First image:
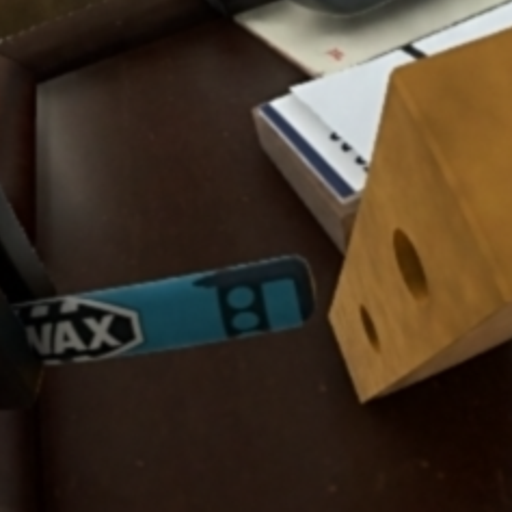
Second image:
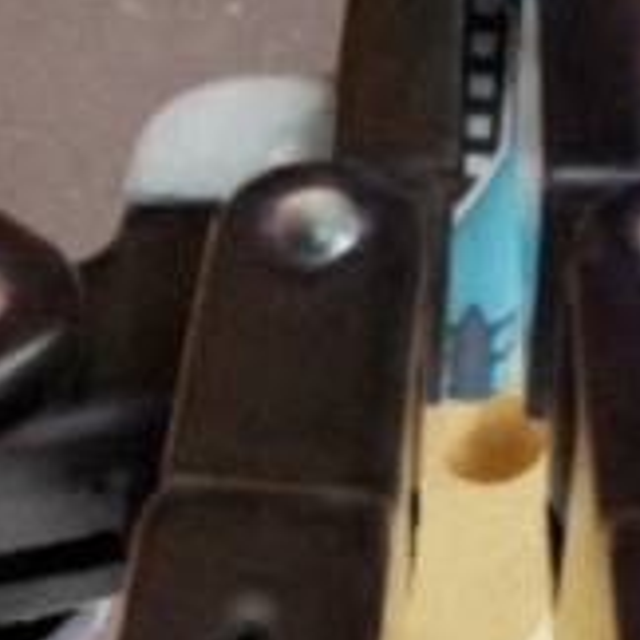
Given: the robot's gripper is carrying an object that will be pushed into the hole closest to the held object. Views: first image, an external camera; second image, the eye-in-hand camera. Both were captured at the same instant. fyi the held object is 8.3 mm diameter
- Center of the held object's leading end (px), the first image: (314, 285)
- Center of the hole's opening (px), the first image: (410, 267)
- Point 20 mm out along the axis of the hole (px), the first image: (256, 325)
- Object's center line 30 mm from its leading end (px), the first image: (71, 327)
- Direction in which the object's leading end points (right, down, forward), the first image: [0.96, -0.22, -0.17]
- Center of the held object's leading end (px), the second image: (466, 378)
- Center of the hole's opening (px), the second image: (491, 438)
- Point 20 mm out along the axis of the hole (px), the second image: (457, 281)
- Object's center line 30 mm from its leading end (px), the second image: (481, 116)
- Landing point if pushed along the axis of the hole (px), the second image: (487, 471)
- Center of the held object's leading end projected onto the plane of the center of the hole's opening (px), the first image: (410, 247)

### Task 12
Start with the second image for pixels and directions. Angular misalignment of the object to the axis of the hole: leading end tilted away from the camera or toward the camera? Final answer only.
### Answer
Away

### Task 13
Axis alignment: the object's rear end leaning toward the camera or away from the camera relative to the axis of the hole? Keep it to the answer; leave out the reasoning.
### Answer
Toward

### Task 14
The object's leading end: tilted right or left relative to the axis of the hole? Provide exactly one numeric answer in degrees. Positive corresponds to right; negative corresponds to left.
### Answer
-10

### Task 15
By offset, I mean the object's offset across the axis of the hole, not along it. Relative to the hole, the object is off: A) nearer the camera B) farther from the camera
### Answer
A

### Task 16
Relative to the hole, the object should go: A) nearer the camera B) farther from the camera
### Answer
B
